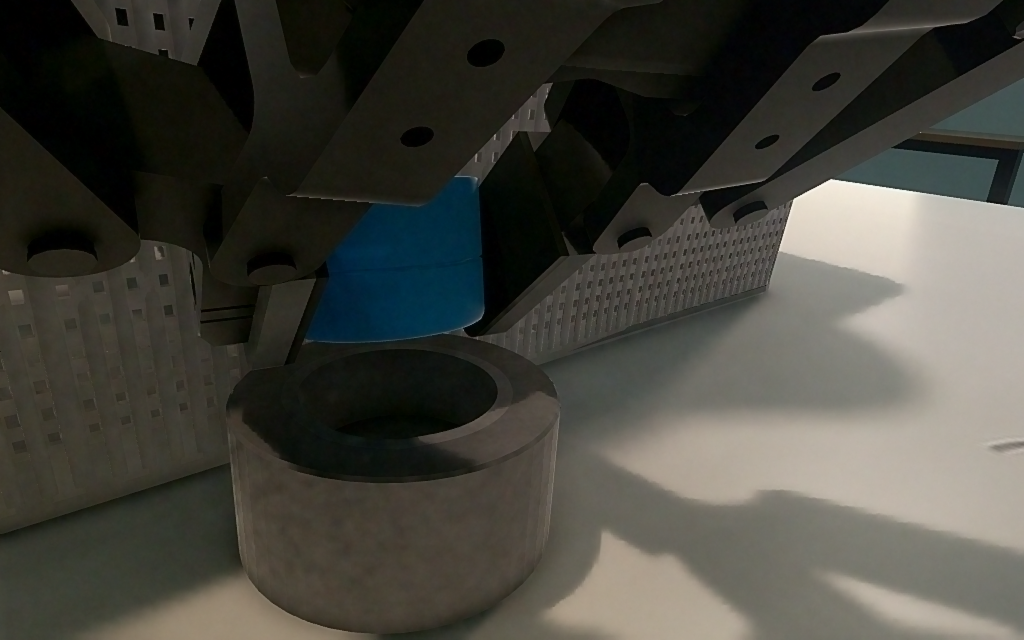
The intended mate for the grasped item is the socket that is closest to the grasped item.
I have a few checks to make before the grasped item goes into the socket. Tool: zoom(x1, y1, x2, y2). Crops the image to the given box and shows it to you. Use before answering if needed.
zoom(180, 150, 570, 540)
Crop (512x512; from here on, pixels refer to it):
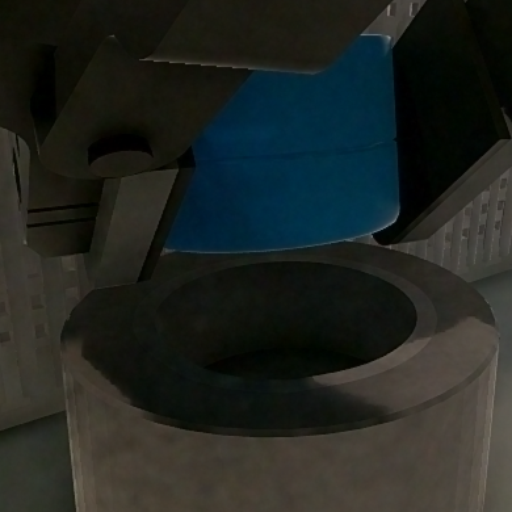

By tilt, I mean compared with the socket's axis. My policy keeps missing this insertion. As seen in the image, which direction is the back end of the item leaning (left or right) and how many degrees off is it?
Left, 5 degrees

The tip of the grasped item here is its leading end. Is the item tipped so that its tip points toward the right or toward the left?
Its tip points toward the right.
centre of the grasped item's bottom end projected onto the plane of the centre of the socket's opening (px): (278,301)

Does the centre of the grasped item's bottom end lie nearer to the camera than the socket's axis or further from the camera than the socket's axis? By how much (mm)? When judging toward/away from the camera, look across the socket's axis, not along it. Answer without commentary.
3.2 mm further

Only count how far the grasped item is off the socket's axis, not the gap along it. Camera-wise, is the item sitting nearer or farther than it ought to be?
farther
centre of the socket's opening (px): (288,312)
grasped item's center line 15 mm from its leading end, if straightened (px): (278,119)

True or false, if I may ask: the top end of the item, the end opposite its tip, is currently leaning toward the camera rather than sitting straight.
False

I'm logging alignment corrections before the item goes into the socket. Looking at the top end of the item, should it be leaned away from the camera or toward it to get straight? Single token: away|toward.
toward
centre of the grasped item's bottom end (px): (278,230)
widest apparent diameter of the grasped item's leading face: 252 px
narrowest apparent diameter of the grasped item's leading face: 41 px
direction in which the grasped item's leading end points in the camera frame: [0.06, 0.98, 0.17]
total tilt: 13 deg
